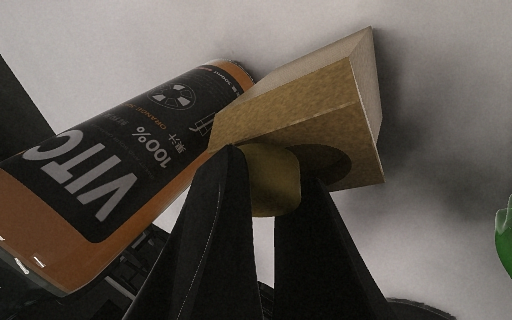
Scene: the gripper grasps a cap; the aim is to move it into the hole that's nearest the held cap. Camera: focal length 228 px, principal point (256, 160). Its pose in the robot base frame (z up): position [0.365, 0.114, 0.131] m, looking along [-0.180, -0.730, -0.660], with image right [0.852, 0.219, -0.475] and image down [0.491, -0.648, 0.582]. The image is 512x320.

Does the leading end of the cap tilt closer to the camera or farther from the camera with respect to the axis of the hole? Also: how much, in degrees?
Closer, 0.7°

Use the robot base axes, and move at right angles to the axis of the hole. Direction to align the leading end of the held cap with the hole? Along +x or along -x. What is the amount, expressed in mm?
+x, 17.0 mm

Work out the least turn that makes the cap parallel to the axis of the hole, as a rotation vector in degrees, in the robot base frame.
[0, -3, 0]

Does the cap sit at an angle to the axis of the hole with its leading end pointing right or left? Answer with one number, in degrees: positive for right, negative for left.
-2.7

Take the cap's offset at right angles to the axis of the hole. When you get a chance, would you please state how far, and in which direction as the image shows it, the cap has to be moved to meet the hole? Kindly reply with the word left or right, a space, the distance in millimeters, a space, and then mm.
right 18.7 mm

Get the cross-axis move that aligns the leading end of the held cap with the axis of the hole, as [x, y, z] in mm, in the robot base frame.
[17.0, 1.9, -8.4]

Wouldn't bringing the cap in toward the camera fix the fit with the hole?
No

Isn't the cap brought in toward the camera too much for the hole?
Yes

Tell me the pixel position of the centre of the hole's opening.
(306, 169)

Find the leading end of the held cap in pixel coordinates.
(259, 166)

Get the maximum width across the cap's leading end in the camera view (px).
79 px

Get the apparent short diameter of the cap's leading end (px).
41 px

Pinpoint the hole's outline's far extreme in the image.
(302, 188)

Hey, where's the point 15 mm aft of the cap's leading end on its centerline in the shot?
(259, 201)

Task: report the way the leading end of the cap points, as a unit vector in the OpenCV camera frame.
[0.02, -0.84, 0.54]

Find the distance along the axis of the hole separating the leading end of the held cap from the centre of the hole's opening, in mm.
1.0 mm

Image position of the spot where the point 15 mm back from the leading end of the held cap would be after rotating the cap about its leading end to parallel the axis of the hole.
(257, 201)

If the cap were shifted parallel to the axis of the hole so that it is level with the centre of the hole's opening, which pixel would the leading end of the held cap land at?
(259, 164)

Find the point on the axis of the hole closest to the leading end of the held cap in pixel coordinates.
(306, 171)
